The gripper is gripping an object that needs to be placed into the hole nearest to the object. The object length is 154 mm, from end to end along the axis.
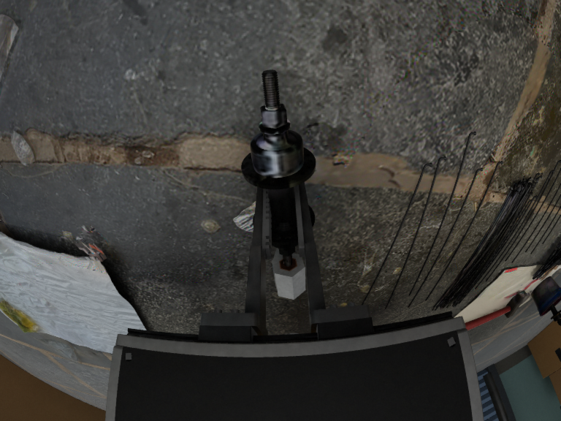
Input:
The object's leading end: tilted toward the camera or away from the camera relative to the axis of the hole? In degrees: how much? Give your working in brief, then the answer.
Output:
If it were straight, the object would be seen about 40° from end-on
It's seen about 34° from end-on
Its back end leans 40 - 34 = 6° toward the camera, so its leading end points away from the camera
Answer: away, 6°

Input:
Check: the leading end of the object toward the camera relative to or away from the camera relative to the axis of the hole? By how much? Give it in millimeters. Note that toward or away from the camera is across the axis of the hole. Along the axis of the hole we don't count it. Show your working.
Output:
Leading end at (288, 263), hole at (288, 263)
Gap along the axis ≈ 6.7 mm
Pushed straight in, it lands at (288, 268)
Its miss has a component of 4.6 px toward the camera
Scale that way ≈ 0.9 px/mm
Offset = 4.6 / 0.9 = 5.1 mm
Answer: toward, 5.1 mm

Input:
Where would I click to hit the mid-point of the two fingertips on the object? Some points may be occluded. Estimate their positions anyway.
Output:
(281, 183)

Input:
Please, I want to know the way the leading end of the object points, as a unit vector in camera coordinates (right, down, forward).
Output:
[0.08, 0.71, 0.70]
